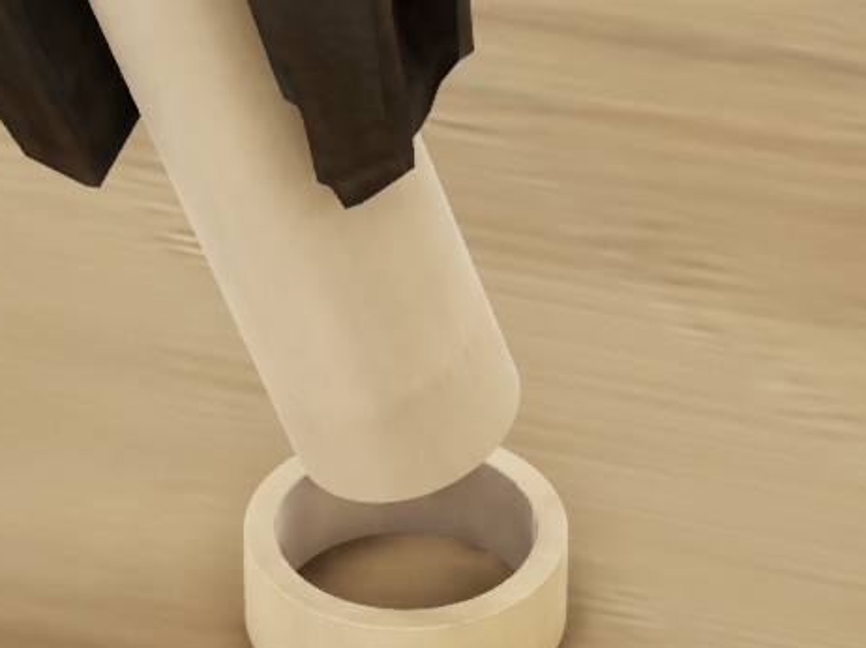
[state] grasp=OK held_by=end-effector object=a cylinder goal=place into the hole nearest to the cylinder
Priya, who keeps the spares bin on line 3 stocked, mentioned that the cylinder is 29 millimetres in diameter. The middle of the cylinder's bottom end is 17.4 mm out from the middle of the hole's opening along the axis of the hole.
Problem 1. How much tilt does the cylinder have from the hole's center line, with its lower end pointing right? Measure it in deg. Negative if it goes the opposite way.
16.9
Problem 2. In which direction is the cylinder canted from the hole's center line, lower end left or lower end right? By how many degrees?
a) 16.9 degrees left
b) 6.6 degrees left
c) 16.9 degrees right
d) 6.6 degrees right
c
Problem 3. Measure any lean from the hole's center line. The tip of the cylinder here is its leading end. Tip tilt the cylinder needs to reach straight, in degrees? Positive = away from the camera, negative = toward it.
-8.1°
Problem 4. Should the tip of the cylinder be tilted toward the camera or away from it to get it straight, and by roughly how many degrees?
Toward the camera, 8.1°
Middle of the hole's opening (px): [405, 525]
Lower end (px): [407, 415]
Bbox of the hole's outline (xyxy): [275, 446, 535, 607]
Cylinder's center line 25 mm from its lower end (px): [347, 276]
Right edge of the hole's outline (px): [536, 525]
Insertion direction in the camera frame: [-0.01, 0.79, 0.61]
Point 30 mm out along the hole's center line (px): [406, 333]
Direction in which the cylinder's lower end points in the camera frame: [0.28, 0.67, 0.69]
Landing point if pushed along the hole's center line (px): [407, 525]
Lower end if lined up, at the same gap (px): [405, 415]
